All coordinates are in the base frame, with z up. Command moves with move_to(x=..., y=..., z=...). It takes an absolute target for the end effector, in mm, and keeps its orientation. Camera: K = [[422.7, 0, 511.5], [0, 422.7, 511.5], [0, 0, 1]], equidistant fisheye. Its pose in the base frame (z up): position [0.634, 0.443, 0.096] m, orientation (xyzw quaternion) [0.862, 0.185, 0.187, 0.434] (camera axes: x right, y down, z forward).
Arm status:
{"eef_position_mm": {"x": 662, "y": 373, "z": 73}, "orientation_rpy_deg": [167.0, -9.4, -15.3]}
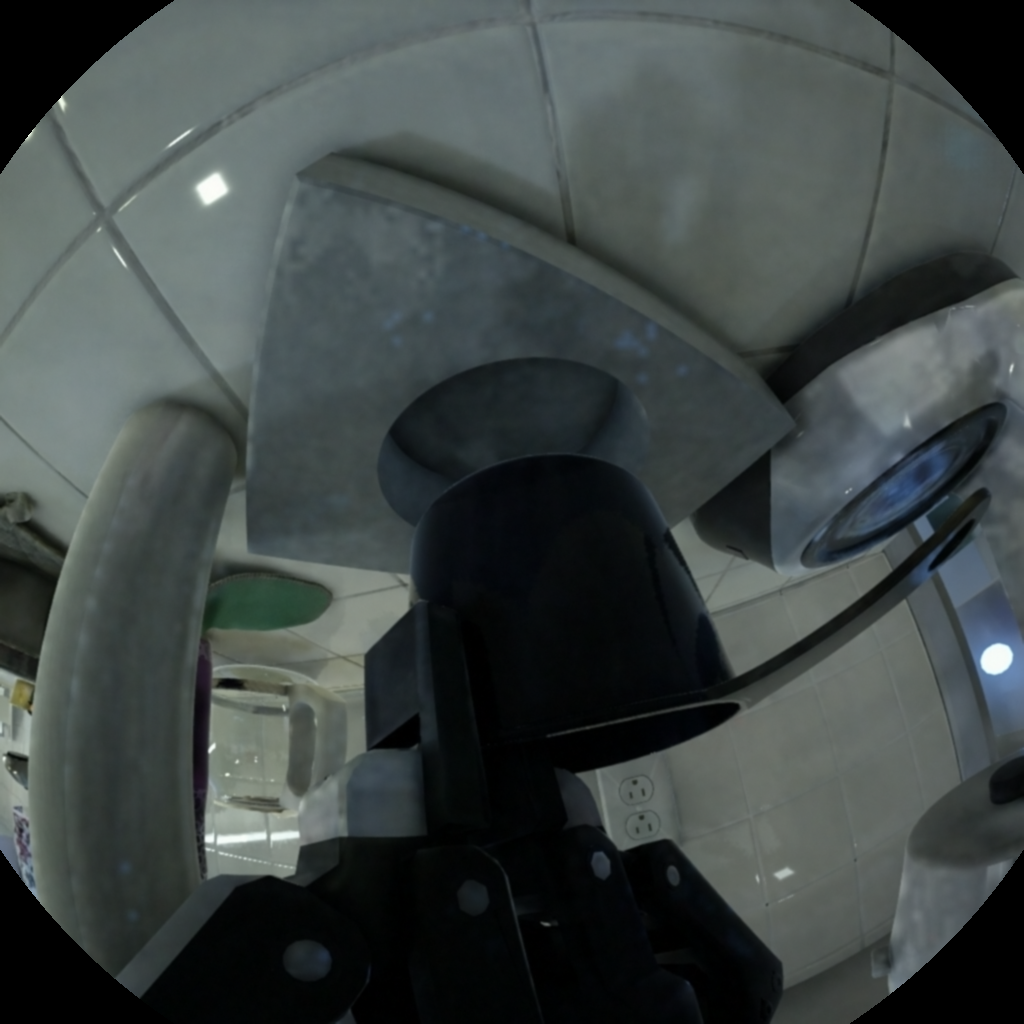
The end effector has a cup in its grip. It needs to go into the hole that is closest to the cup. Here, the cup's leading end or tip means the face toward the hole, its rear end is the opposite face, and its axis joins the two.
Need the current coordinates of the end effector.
{"x": 662, "y": 373, "z": 73}
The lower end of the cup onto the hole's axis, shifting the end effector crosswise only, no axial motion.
move_to(x=654, y=383, z=73)
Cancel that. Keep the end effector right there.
move_to(x=662, y=373, z=73)
